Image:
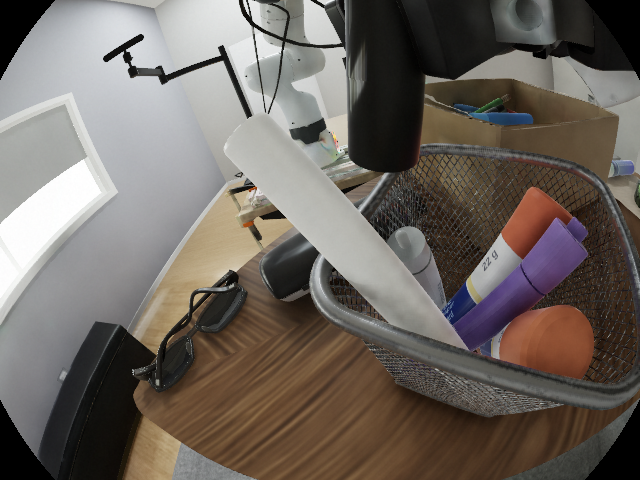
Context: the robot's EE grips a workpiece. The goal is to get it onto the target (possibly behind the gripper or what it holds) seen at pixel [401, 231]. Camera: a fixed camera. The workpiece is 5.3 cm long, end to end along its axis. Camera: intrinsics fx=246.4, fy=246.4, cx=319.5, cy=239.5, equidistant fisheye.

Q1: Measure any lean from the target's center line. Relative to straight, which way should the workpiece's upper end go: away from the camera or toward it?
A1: Its upper end should go away from the camera.
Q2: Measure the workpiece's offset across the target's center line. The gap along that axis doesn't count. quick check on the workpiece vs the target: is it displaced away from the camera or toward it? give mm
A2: toward the camera, 1 mm
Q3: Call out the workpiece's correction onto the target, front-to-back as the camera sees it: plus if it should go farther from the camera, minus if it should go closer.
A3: +1 mm
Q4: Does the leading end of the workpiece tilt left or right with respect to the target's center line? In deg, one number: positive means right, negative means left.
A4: -12
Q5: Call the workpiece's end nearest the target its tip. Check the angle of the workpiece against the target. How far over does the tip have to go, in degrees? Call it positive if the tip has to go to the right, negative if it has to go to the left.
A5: +12°
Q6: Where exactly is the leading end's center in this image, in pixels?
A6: [383, 154]
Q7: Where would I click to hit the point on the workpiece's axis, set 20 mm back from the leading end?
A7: [385, 79]
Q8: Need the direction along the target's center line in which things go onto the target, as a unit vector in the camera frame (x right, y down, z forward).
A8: [0.28, 0.74, 0.62]
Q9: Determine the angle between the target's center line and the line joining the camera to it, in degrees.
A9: 49
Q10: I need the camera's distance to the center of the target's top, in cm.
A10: 8.2 cm
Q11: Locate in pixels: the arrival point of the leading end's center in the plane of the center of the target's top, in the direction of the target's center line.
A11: [395, 235]
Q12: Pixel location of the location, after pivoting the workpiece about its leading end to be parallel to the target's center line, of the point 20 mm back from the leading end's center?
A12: [366, 79]
